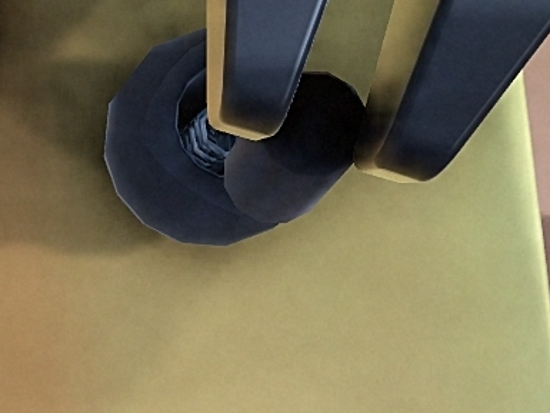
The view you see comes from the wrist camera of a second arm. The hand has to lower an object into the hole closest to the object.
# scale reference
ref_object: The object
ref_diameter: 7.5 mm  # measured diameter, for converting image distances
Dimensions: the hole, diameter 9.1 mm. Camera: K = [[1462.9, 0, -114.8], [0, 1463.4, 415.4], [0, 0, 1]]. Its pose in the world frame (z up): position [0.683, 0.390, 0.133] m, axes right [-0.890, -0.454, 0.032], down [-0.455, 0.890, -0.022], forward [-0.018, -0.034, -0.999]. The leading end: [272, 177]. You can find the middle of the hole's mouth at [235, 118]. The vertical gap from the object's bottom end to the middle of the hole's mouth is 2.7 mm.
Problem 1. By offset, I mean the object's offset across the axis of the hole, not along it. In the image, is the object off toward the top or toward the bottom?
Bottom
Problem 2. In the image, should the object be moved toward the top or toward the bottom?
Top
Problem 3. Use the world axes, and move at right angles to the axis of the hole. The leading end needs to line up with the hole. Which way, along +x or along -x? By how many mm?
4 mm +x
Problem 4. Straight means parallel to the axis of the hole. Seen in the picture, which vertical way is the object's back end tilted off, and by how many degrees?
Up, 6.7°
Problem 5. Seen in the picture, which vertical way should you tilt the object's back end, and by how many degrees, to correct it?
Down, 6.7°
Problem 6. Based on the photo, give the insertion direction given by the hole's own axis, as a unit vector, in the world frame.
[0.00, 0.00, -1.00]
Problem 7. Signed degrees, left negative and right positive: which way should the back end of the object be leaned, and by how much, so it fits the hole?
+3.8°
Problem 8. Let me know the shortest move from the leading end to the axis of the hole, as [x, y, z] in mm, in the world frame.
[4.2, -3.6, 0.0]
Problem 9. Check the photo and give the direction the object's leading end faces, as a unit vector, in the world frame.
[-0.11, 0.07, -0.99]
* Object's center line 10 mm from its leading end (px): [304, 134]
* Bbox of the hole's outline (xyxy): [178, 61, 292, 176]
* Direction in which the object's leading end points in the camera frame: [0.03, 0.14, 0.99]
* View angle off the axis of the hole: 19.6°
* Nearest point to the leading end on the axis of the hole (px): [244, 110]
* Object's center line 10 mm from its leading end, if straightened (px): [314, 150]
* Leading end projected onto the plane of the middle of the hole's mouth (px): [261, 183]
